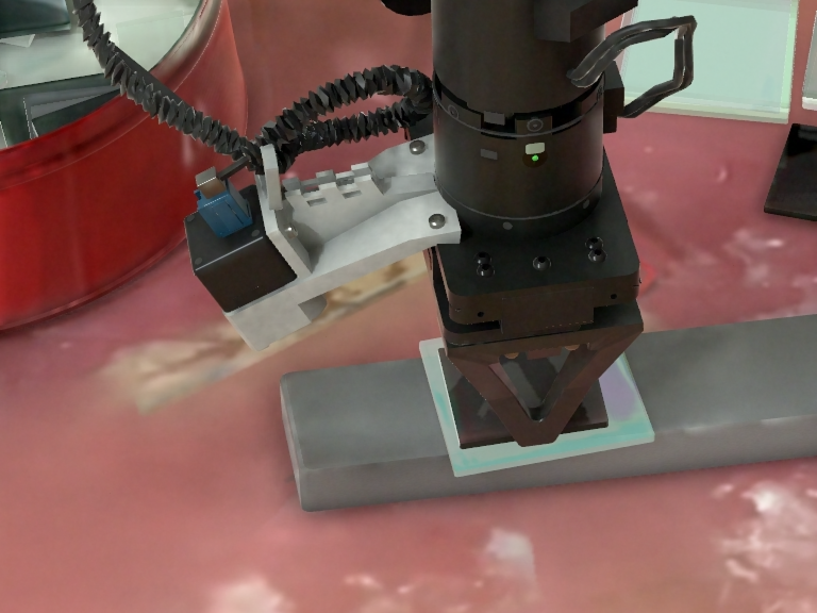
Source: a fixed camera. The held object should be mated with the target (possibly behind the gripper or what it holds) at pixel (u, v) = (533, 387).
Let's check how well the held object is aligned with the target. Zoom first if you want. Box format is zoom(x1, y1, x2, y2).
zoom(240, 153, 700, 613)
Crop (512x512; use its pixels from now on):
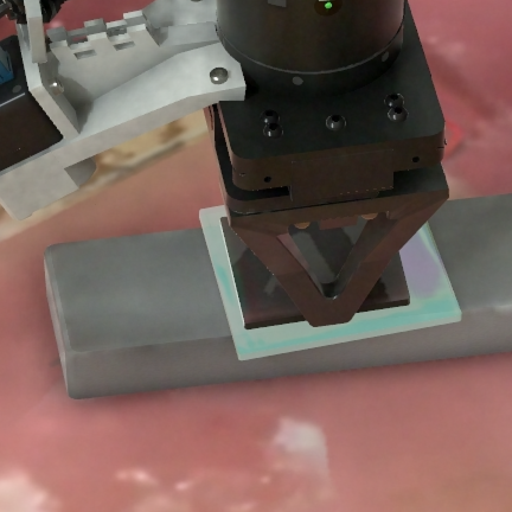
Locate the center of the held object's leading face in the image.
(316, 264)
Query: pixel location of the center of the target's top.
(326, 261)
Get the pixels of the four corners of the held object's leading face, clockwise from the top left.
(218, 224), (384, 200), (416, 305), (245, 330)
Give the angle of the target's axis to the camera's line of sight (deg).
44.2 degrees
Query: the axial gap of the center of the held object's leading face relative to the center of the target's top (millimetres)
11.1 mm
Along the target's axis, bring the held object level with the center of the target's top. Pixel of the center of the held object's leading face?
(316, 287)
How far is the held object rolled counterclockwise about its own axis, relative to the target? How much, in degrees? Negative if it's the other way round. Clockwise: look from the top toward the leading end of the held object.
-2.5
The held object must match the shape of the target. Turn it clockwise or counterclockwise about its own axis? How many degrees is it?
Counterclockwise, 2.5 degrees
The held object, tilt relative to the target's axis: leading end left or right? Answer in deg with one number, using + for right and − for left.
0.2
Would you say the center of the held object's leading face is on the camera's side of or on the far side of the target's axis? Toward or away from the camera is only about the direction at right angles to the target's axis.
Camera's side
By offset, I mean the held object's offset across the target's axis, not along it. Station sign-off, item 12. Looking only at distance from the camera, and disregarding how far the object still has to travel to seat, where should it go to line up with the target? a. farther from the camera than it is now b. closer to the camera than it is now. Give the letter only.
a
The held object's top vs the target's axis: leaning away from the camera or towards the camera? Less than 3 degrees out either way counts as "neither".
neither
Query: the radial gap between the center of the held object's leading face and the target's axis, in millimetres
12.5 mm
